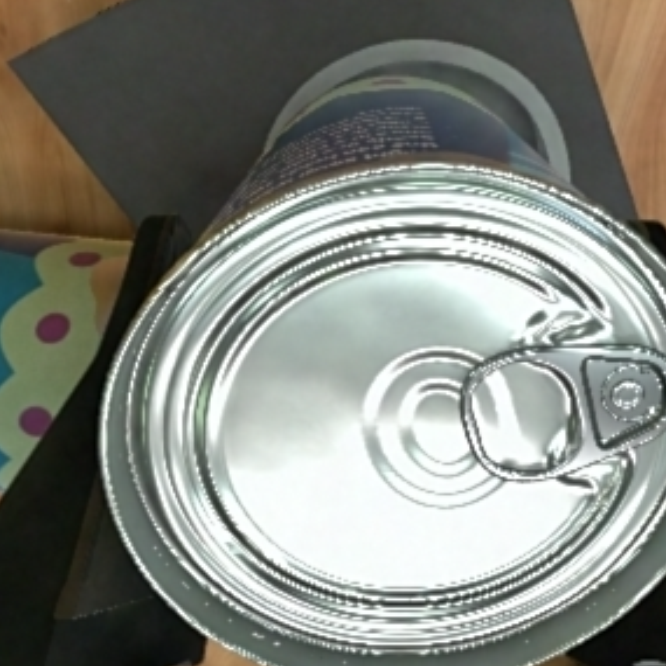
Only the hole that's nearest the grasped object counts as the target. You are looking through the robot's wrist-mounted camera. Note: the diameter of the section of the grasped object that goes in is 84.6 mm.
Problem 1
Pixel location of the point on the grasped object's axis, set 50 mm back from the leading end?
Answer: (403,281)
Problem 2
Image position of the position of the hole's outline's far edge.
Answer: (426,304)
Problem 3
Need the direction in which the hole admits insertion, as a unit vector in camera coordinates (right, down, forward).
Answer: [-0.06, -0.48, 0.88]
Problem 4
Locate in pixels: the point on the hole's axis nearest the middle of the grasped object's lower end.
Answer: (418,208)
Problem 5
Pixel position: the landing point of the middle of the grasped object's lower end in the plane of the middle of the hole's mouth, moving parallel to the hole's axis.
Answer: (394,200)
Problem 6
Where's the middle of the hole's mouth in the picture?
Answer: (417,195)
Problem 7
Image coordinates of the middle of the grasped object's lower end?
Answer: (395,213)
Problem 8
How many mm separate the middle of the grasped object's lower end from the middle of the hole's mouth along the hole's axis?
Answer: 9 mm
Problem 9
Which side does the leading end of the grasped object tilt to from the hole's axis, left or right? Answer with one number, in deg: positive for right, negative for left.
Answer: -1
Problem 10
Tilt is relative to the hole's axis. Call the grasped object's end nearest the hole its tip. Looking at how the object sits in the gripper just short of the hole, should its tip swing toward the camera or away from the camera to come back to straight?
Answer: Its tip should swing 11° toward the camera.
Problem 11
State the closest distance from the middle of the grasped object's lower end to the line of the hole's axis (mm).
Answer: 7 mm
